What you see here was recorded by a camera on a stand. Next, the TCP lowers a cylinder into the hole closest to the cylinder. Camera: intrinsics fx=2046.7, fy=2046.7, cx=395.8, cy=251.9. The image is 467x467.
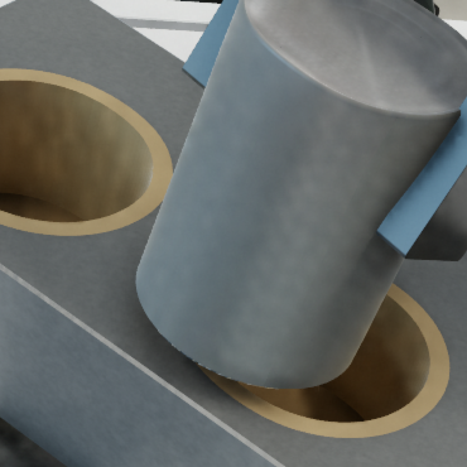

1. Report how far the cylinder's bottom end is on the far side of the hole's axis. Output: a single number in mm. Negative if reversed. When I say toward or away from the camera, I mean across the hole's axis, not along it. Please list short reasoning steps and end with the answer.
Lower end at (246, 312), hole at (316, 337)
Gap along the axis ≈ 4.6 mm
Pushed straight in, it lands at (240, 330)
Its miss has a component of 17.7 px to the near side
Scale that way ≈ 3.49 px/mm
Offset = 17.7 / 3.49 = 5.1 mm
So: -5.1
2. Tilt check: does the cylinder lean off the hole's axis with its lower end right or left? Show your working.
Lower end at (246, 312)
50 mm back along its center line: (343, 93)
If it were straight, that would be at (317, 96)
The difference has a component of 23.6 px right
At about 5.91 px/mm, that's 23.6 / 5.91 = 4.0 mm
Its top leans asin(4.0 / 50) = 5° that way, so its lower end points left
So: left
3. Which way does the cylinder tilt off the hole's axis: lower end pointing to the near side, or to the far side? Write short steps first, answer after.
If it were straight, the cylinder would be seen about 50° from end-on
It's seen about 55° from end-on
Its top leans 55 - 50 = 5° to the far side, so its lower end points to the near side
So: near side
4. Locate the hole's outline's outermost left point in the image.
(202, 298)
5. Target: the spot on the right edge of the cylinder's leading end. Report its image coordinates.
(353, 357)
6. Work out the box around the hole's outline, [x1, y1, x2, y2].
[199, 258, 429, 422]
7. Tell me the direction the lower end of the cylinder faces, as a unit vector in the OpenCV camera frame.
[-0.37, 0.76, 0.53]
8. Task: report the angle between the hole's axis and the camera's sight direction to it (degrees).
50
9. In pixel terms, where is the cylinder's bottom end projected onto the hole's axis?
(322, 319)
